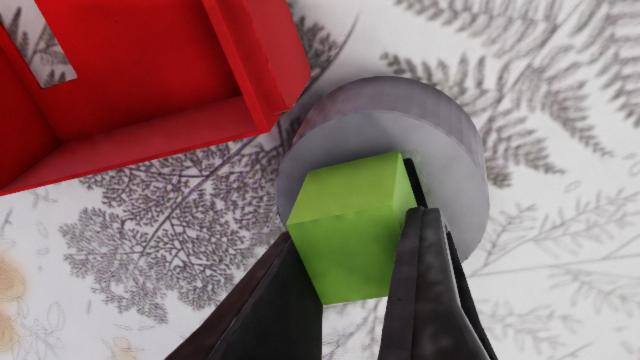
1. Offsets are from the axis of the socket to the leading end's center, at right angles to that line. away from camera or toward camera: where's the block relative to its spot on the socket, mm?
toward camera, 3 mm
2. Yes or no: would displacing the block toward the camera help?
No
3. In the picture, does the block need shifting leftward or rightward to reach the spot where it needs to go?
It needs shifting rightward.
